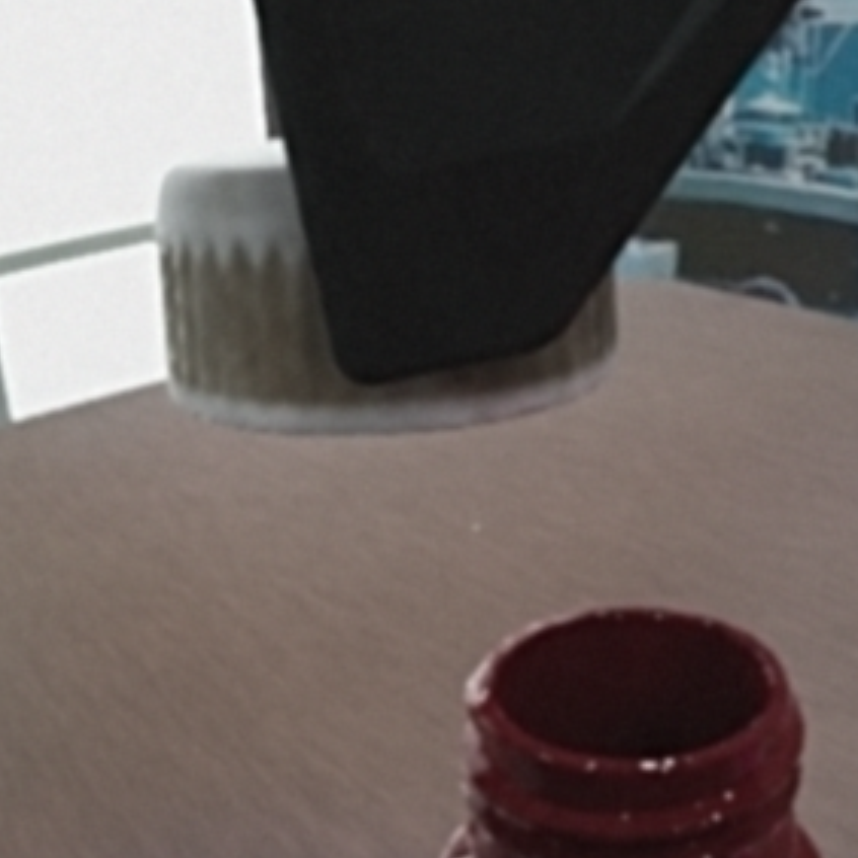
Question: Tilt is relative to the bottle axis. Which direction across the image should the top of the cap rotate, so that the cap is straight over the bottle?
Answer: Left
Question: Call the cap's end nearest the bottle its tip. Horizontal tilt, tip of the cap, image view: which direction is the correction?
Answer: Right
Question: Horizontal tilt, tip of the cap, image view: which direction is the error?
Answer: Left
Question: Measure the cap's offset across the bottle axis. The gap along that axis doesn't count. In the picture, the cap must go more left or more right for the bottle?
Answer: More right
